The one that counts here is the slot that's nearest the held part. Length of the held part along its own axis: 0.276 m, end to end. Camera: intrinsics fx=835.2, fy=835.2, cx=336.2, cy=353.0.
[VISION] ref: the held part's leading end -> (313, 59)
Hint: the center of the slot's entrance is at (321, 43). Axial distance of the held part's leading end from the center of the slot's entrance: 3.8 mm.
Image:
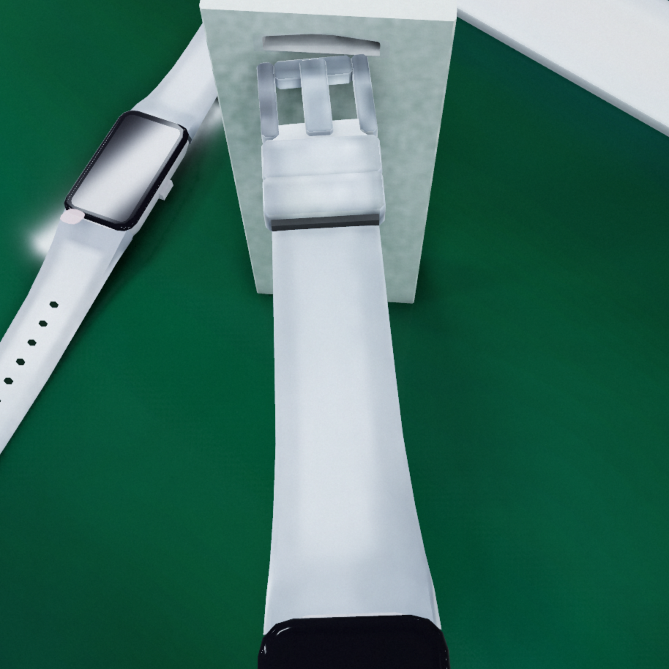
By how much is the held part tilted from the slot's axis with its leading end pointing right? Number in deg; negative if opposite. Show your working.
Leading end at (313, 59)
50 mm back along its center line: (324, 300)
If it were straight, that would be at (284, 296)
The difference has a component of 40.7 px right
At about 6.28 px/mm, that's 40.7 / 6.28 = 6.5 mm
Its rear end leans asin(6.5 / 50) = 7° that way, so its leading end points left
So: -7
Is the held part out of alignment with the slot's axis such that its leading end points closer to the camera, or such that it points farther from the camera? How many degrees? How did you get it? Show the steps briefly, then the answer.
If it were straight, the held part would be seen about 46° from end-on
It's seen about 47° from end-on
Its rear end leans 47 - 46 = 1° farther from the camera, so its leading end points closer to the camera
So: 1° closer
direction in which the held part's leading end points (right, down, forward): [-0.05, -0.91, 0.40]
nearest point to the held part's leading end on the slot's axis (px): (319, 59)
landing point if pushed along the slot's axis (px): (315, 43)
